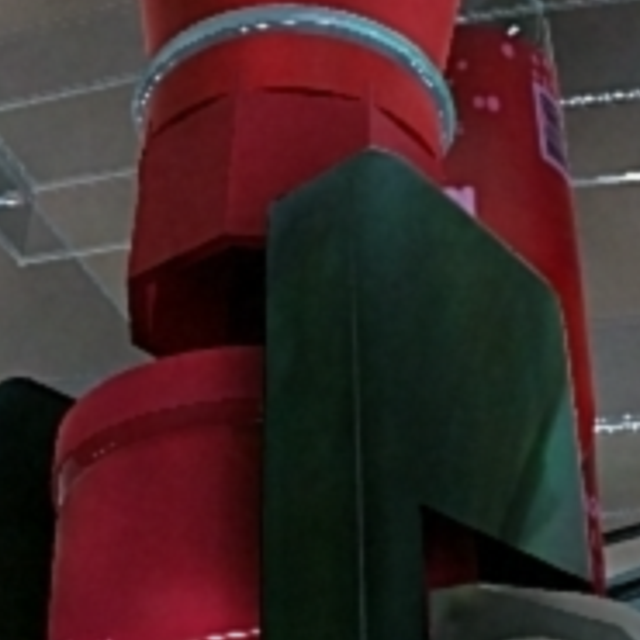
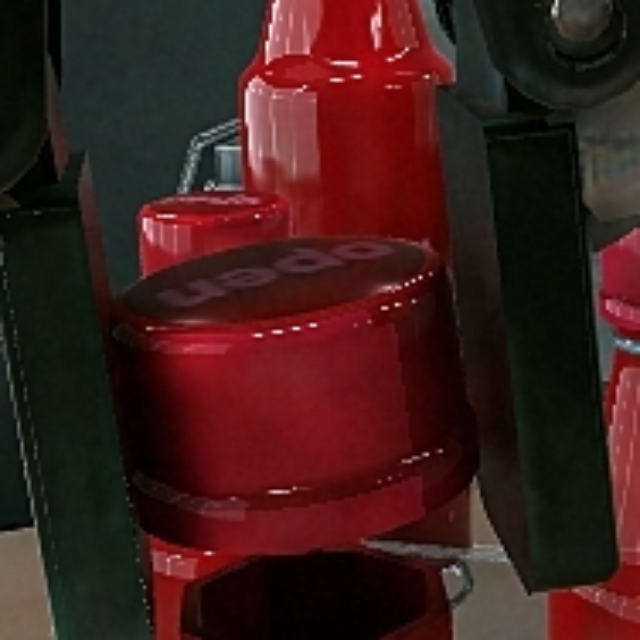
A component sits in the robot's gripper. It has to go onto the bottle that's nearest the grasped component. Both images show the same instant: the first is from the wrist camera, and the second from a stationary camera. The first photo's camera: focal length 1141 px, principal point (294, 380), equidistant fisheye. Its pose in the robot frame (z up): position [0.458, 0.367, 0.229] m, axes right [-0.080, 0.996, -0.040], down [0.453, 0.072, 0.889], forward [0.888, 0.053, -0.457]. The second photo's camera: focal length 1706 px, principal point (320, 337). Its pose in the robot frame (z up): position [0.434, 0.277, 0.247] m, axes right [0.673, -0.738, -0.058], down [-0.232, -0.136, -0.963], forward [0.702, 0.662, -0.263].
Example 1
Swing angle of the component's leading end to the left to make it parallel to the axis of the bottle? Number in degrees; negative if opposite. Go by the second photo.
5

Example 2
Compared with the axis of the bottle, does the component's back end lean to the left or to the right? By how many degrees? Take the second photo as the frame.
left, 5 deg

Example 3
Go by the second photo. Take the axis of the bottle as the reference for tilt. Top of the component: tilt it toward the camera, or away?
Away

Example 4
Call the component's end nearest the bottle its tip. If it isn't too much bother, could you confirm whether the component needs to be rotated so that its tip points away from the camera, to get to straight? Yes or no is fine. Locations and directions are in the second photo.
No

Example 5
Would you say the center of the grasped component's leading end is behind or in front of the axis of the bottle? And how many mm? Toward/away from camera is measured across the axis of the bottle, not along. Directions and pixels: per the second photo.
in front, 0.5 mm
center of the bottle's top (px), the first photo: (282, 325)
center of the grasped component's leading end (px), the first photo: (271, 462)
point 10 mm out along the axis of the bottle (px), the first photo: (275, 451)
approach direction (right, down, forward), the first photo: [0.04, -0.89, 0.46]
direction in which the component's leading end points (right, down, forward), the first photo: [0.00, -0.85, 0.52]
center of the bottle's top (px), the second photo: (313, 597)
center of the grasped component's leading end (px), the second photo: (304, 477)
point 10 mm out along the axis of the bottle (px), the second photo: (306, 486)
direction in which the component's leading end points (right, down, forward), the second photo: [0.14, 0.95, 0.29]
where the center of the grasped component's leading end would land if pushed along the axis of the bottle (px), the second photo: (312, 600)
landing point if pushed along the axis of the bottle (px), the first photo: (279, 322)

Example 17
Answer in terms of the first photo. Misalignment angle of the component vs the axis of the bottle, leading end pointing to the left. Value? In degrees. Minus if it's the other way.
2

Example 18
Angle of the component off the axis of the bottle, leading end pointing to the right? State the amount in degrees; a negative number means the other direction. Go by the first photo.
-2

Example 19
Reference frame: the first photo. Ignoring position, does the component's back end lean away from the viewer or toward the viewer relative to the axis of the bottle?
toward

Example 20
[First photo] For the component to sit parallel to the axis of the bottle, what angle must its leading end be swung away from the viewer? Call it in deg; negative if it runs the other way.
-4
